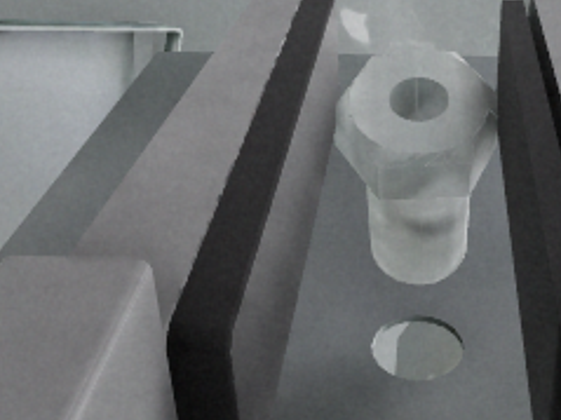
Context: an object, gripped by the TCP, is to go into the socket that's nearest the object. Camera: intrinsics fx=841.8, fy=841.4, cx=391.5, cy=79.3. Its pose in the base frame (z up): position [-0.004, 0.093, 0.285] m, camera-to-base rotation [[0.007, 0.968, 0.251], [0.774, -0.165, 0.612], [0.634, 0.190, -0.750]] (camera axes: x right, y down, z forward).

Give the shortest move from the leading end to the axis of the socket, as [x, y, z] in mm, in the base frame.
[0.0, 0.1, -0.2]
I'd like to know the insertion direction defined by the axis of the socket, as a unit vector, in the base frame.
[0.98, 0.12, -0.14]
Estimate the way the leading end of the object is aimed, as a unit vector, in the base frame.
[0.86, 0.34, -0.39]
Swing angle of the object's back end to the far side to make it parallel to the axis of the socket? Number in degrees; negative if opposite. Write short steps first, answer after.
If it were straight, the object would be seen about 54° from end-on
It's seen about 33° from end-on
Its back end leans 54 - 33 = 21° to the near side, so its leading end points to the far side
So: 21
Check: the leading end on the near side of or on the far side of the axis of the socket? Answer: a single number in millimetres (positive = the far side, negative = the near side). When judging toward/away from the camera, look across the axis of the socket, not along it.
-0.2
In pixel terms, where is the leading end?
(418, 246)
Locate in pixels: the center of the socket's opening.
(417, 346)
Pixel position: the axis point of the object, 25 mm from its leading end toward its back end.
(418, 99)
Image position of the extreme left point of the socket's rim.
(371, 346)
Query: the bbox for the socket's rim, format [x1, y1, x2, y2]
[372, 316, 463, 381]
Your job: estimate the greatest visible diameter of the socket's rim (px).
92 px
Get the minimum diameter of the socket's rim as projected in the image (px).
65 px
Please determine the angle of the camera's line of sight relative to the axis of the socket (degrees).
48 degrees
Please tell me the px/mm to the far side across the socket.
5.7
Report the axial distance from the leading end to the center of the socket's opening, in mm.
15.3 mm
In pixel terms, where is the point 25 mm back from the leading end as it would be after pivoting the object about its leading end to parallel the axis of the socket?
(419, 47)
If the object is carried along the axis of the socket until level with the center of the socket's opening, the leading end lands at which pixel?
(417, 348)
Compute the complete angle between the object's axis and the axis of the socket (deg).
21 degrees
